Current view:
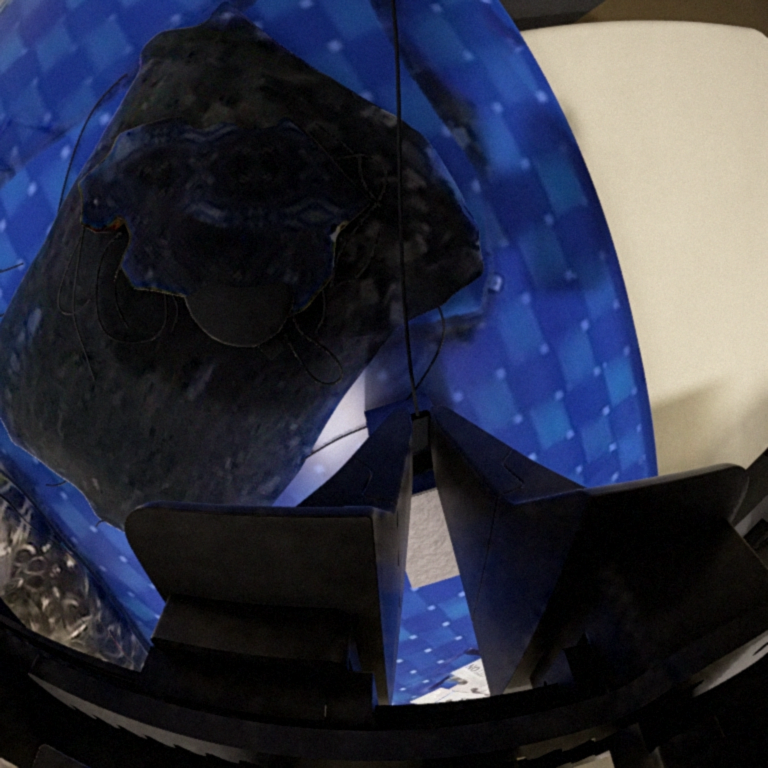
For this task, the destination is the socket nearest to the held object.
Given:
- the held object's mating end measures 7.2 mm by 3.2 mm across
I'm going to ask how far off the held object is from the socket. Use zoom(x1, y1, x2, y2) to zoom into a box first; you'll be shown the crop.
zoom(380, 350, 530, 500)
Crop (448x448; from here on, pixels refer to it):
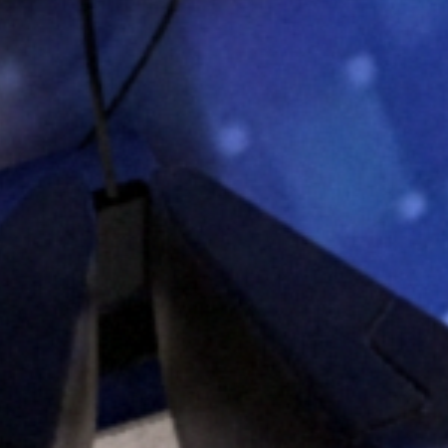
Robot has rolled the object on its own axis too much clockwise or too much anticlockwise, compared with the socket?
anticlockwise
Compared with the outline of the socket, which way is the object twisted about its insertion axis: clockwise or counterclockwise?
It's twisted counterclockwise.
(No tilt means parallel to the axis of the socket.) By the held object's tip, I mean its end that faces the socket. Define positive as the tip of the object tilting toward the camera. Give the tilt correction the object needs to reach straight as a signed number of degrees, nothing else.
4
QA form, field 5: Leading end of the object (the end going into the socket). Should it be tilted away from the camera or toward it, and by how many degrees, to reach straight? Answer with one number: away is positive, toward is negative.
-4°
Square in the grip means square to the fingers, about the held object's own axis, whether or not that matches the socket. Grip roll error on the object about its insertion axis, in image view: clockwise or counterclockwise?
counterclockwise
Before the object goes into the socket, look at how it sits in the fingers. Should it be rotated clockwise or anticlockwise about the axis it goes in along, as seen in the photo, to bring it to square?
It should be rotated clockwise.
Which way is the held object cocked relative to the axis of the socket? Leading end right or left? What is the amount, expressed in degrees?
Left, 13 deg
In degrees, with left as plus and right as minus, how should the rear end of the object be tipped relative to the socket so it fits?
+13°
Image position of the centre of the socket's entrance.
(129, 332)
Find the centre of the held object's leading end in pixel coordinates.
(120, 291)
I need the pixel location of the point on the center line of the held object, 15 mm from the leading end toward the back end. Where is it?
(122, 153)
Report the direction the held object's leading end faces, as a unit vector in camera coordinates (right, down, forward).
[0.04, 0.90, 0.43]
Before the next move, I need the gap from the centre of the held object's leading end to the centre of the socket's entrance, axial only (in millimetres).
4.7 mm
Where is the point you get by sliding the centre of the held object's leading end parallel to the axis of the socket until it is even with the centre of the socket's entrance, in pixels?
(131, 330)
